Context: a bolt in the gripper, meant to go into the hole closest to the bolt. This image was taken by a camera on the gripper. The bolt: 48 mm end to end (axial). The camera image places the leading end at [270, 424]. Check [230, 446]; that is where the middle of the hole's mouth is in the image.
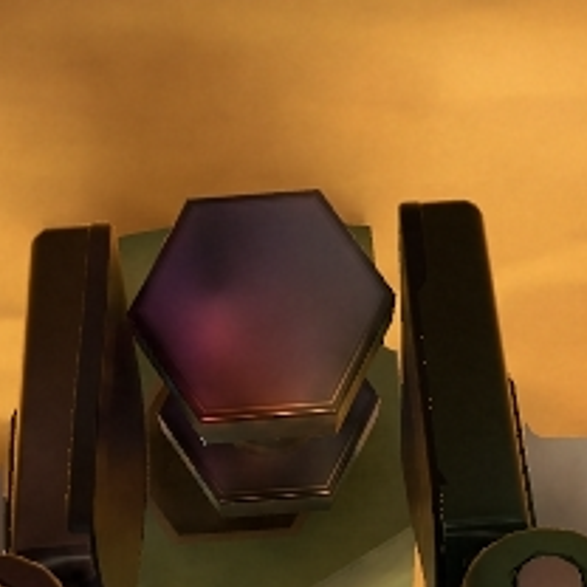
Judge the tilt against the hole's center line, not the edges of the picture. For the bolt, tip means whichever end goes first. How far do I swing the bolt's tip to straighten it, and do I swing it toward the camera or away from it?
18°, toward the camera

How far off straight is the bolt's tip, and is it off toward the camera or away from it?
18°, away from the camera

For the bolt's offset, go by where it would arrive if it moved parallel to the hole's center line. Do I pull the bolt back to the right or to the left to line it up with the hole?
left

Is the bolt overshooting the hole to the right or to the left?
right

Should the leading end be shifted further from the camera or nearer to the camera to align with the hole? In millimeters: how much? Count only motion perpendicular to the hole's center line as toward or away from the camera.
0.4 mm nearer
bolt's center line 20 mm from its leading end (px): [266, 380]
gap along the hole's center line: 3.3 mm
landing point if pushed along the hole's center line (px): [271, 440]
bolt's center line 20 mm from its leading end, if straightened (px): [263, 323]
